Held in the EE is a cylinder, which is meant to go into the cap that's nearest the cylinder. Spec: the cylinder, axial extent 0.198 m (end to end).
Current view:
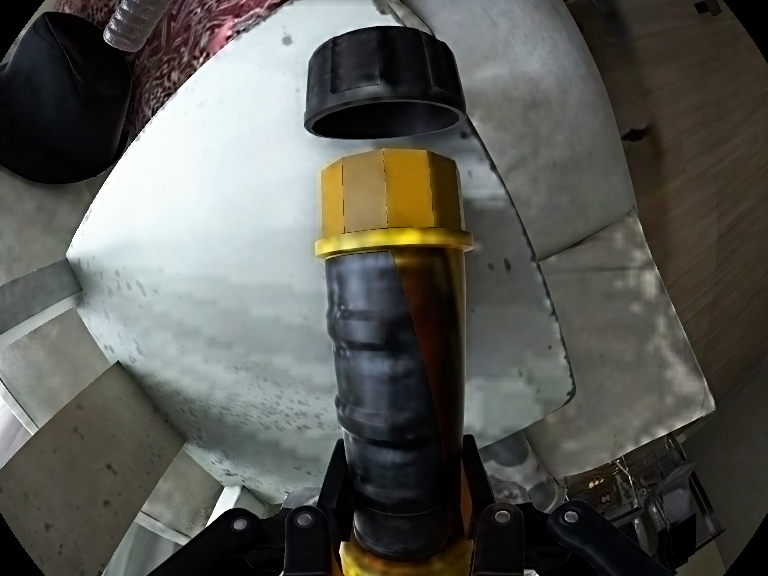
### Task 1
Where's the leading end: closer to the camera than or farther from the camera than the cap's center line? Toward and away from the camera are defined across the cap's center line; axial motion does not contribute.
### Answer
farther
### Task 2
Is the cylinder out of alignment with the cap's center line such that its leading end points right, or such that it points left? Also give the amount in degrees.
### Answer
1° right
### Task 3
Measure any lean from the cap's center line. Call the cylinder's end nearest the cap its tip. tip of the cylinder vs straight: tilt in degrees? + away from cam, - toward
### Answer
+15°
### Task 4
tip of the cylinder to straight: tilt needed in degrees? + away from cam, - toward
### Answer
-15°
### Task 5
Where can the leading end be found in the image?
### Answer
x=390, y=176
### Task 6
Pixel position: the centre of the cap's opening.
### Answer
x=385, y=123
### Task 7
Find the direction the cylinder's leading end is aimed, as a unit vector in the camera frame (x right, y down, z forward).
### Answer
[-0.06, -1.00, -0.03]
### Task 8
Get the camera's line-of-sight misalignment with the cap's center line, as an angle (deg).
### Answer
76
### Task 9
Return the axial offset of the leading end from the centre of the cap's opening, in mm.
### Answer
18
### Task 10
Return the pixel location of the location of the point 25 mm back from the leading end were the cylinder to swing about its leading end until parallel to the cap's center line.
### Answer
x=395, y=249
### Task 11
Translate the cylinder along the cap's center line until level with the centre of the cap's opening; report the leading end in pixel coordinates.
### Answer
x=386, y=125
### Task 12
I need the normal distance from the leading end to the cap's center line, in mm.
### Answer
2
